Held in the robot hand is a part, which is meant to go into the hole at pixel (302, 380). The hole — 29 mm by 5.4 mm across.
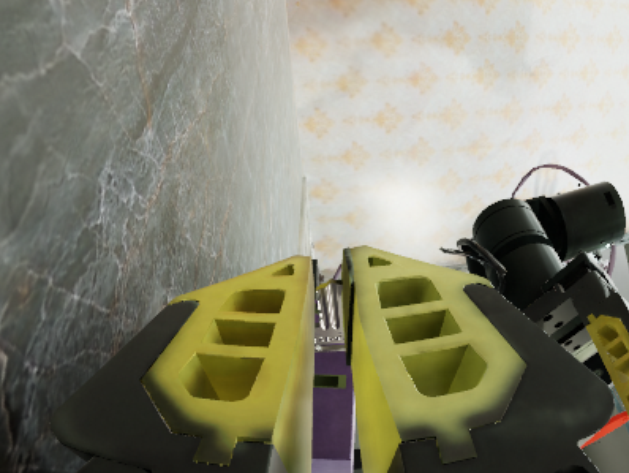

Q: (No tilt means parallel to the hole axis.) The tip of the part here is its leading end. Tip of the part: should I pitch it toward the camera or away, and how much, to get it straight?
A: Toward, 12.0°
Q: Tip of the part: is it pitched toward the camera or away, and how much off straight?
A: Away, 12.0°
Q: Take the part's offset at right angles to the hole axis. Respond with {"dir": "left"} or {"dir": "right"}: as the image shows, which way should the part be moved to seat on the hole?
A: {"dir": "left"}
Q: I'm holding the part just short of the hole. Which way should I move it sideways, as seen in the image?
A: Left.
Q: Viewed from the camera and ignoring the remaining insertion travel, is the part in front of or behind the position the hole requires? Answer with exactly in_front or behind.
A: in_front
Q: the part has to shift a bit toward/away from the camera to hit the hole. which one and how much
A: away, 3 mm
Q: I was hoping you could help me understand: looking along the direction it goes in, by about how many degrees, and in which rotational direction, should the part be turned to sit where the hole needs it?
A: 6.2° clockwise
